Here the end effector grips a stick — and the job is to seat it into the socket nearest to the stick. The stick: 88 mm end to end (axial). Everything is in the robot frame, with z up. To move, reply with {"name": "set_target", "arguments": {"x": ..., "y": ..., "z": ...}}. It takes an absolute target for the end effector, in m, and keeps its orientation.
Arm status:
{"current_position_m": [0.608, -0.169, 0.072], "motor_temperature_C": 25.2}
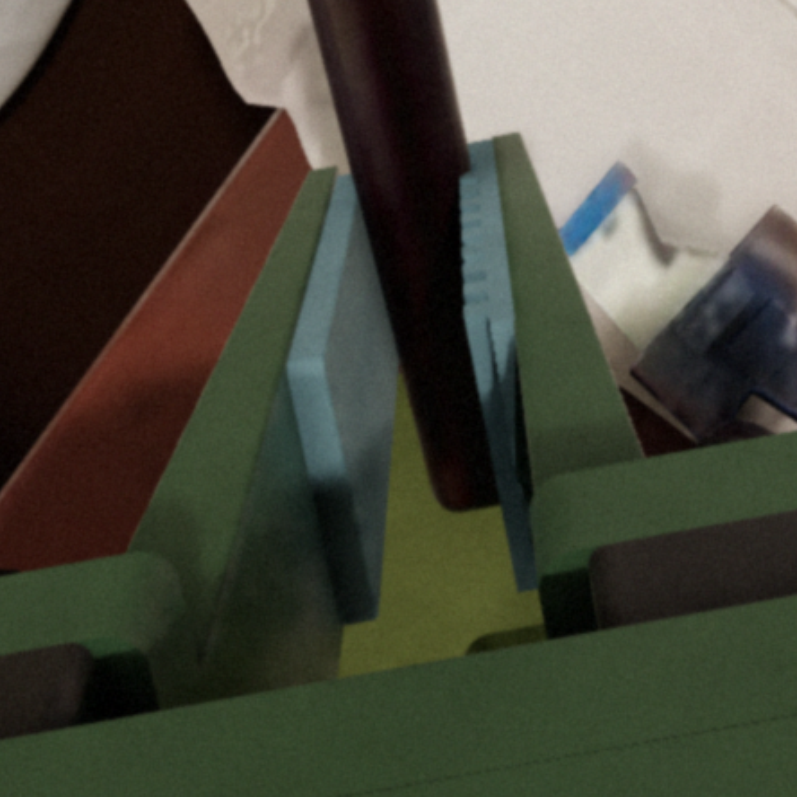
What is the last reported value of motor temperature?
25.2 C

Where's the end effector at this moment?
[0.608, -0.169, 0.072]

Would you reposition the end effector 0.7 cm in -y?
{"name": "set_target", "arguments": {"x": 0.608, "y": -0.176, "z": 0.072}}
